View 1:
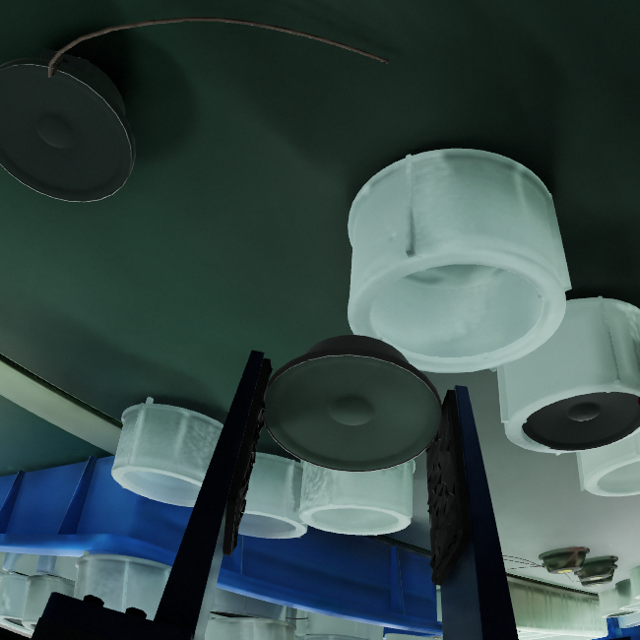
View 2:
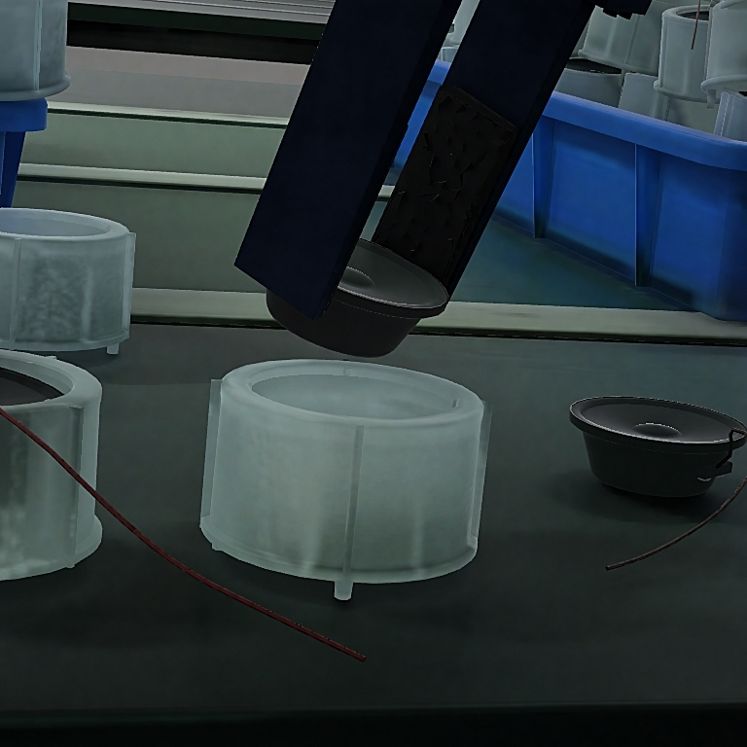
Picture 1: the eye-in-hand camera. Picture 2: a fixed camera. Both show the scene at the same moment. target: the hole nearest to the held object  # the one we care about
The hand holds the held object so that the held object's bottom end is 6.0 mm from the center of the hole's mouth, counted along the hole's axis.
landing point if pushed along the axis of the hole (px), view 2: (325, 355)
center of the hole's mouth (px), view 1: (457, 320)
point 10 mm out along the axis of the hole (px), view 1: (459, 350)
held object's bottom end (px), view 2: (327, 332)

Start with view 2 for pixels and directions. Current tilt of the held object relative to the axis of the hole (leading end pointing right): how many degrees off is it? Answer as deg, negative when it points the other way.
-15

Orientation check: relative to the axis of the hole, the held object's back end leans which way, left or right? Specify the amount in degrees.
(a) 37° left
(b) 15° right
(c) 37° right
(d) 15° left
b
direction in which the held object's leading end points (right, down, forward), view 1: [0.04, -0.44, 0.90]

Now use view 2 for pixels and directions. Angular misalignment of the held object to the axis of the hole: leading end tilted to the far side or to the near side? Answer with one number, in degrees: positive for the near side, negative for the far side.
-7
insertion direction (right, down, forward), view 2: [-0.10, 0.97, 0.22]
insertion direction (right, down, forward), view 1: [0.05, -0.67, 0.74]
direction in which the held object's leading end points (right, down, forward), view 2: [-0.34, 0.88, 0.32]
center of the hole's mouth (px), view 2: (353, 389)
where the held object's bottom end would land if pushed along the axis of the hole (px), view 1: (356, 355)
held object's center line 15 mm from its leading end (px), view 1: (352, 407)

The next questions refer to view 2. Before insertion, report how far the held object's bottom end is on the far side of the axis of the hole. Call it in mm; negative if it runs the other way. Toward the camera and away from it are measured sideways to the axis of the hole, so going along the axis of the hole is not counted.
35.2
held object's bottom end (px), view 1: (355, 372)
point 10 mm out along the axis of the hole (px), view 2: (356, 349)

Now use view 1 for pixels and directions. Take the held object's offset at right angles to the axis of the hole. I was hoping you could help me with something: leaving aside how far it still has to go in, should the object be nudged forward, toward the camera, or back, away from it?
forward
